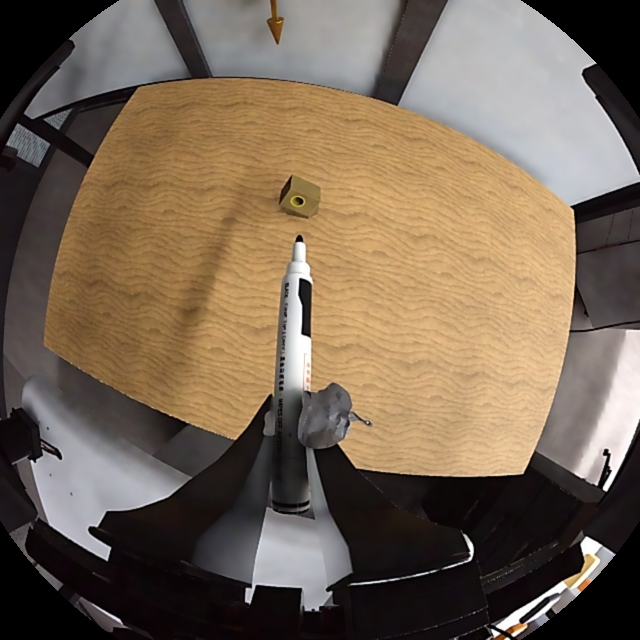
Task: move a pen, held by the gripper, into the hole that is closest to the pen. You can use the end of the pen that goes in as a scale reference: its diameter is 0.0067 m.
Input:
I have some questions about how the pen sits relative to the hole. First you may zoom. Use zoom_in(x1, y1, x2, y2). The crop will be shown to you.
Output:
zoom_in(230, 160, 360, 290)
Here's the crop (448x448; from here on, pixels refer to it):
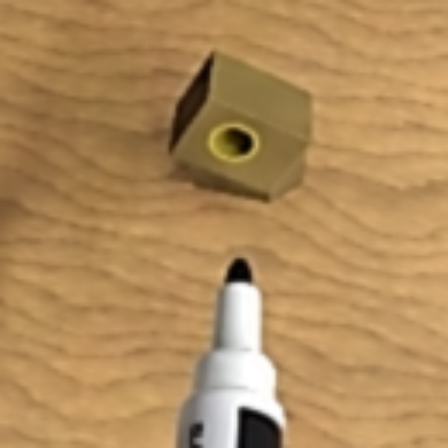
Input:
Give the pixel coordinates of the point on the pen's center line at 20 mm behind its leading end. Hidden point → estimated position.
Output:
x=233, y=366
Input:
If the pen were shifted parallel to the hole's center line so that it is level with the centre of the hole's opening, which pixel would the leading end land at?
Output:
x=249, y=128
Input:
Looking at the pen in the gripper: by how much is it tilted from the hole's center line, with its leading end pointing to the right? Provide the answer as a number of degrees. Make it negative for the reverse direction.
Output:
0
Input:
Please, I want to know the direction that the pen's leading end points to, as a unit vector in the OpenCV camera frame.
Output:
[0.01, -0.93, 0.37]
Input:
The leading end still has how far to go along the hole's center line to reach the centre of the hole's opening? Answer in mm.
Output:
31 mm
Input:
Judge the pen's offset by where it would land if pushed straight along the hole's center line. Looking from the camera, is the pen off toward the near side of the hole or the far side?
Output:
Near side
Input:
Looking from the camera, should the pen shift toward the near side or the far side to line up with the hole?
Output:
Far side
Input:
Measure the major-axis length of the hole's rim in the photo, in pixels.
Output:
42 px
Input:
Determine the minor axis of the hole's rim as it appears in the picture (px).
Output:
30 px
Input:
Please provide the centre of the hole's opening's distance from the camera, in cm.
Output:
16.5 cm
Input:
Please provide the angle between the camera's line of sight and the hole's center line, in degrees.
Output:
42 degrees
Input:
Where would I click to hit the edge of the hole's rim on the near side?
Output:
x=234, y=127
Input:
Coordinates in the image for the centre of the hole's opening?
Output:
x=233, y=143
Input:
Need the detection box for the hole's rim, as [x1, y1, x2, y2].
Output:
[212, 127, 254, 157]
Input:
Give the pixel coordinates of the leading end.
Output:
x=240, y=259
